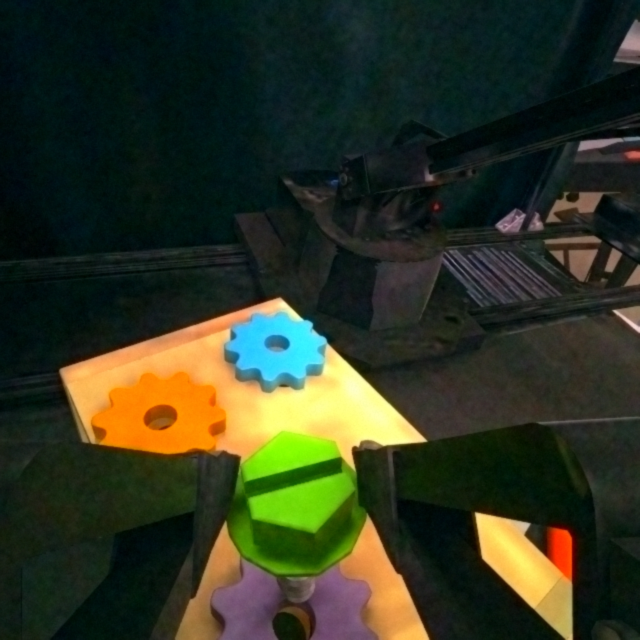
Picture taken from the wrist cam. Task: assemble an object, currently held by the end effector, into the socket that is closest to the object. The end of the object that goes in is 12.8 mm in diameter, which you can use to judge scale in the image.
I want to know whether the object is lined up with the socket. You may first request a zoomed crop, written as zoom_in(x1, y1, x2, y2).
zoom_in(210, 470, 380, 640)
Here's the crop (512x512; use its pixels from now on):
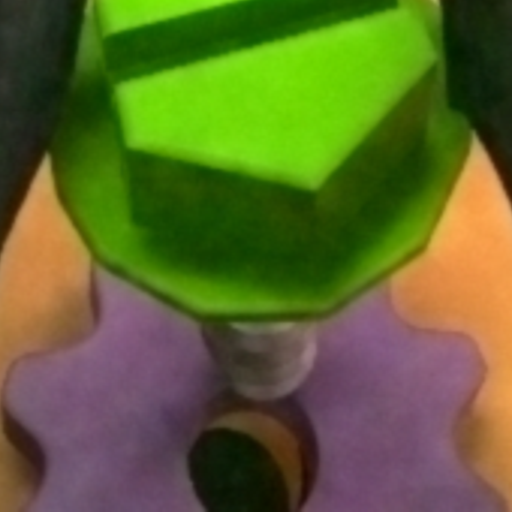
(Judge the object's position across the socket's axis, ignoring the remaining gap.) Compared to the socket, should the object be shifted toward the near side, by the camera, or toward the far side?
Toward the near side, 8.2 mm.
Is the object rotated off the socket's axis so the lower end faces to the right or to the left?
Right
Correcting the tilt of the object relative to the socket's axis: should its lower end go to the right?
No
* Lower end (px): [263, 342]
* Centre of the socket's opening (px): [253, 454]
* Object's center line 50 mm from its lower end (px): [268, 88]
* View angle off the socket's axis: 18°
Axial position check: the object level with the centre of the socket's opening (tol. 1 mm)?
No
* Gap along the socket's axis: 5.7 mm
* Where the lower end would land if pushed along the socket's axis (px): [258, 364]
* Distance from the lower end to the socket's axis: 8.3 mm
